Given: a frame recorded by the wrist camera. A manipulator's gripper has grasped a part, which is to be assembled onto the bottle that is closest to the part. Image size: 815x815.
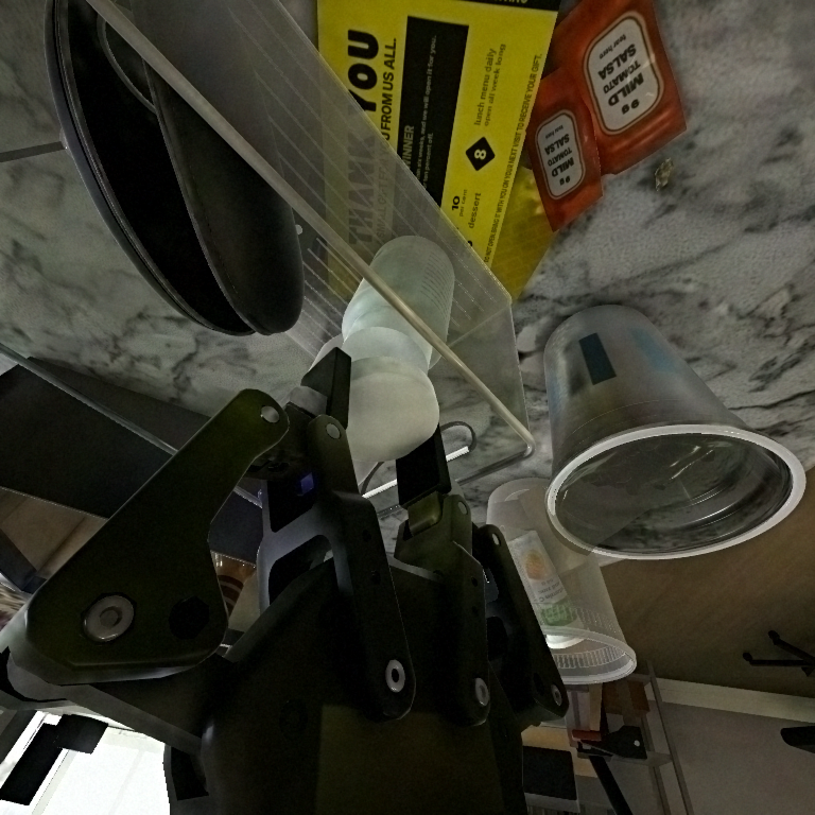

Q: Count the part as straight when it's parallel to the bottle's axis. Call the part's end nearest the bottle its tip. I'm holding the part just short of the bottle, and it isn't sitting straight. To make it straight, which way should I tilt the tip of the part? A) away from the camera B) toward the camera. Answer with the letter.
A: B
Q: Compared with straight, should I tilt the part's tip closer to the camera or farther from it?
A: Closer to the camera.
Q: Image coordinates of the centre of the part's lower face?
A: [377, 404]
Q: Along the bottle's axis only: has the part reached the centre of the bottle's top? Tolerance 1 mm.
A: no
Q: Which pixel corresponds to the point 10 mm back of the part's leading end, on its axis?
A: [379, 421]
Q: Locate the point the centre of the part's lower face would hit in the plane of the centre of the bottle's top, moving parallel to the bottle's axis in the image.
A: [388, 366]
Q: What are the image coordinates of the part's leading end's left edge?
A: [318, 396]
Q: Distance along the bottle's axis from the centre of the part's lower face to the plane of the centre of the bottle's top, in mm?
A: 26 mm
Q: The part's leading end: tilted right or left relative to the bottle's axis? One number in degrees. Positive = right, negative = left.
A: -15
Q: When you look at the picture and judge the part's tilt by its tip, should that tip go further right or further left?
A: The tip should go further right.
